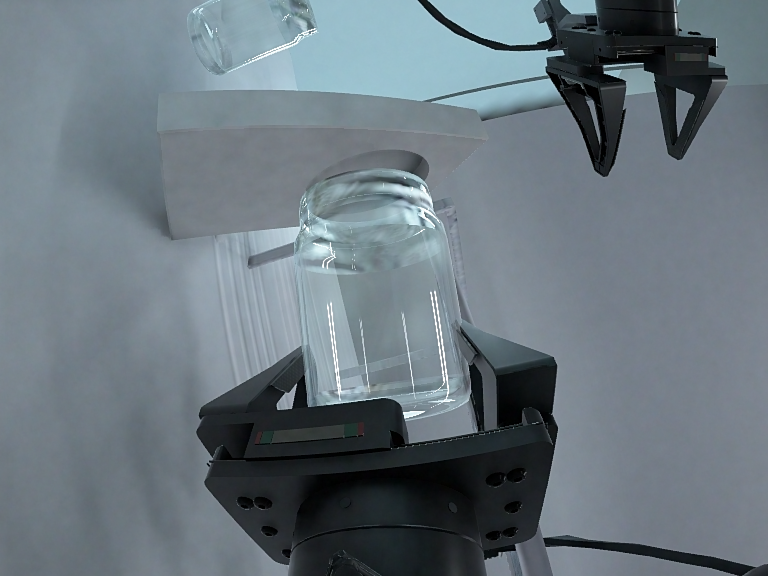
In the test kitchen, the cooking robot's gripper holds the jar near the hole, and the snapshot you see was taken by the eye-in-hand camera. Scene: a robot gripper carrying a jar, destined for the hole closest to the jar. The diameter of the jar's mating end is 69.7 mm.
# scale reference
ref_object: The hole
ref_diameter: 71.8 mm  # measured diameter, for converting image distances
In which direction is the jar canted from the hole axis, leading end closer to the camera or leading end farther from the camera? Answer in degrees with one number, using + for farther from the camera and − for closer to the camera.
+1
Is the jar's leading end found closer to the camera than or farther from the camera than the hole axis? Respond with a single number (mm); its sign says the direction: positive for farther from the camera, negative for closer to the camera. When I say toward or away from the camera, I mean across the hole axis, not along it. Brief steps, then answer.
Leading end at (364, 199), hole at (367, 185)
Gap along the axis ≈ 11.5 mm
Pushed straight in, it lands at (359, 181)
Its miss has a component of 6.3 px closer to the camera
Scale that way ≈ 0.8 px/mm
Offset = 6.3 / 0.8 = 7.9 mm
Answer: -7.9
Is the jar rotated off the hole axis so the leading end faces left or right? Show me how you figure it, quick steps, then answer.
Leading end at (364, 199)
50 mm back along its center line: (376, 291)
If it were straight, that would be at (388, 289)
The difference has a component of 12.5 px left
At about 2.02 px/mm, that's 12.5 / 2.02 = 6.2 mm
Its tail end leans asin(6.2 / 50) = 7° that way, so its leading end points right
Answer: right
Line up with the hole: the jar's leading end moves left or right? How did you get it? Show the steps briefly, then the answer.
Leading end at (364, 199), hole at (367, 185)
Gap along the axis ≈ 11.5 mm
Pushed straight in, it lands at (359, 181)
Its miss has a component of 6.8 px left
Scale that way ≈ 1.82 px/mm
Offset = 6.8 / 1.82 = 3.7 mm
Answer: right
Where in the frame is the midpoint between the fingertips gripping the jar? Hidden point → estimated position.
(384, 345)
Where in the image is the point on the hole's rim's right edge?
(429, 169)
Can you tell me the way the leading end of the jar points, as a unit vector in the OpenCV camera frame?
[-0.13, -0.97, 0.21]
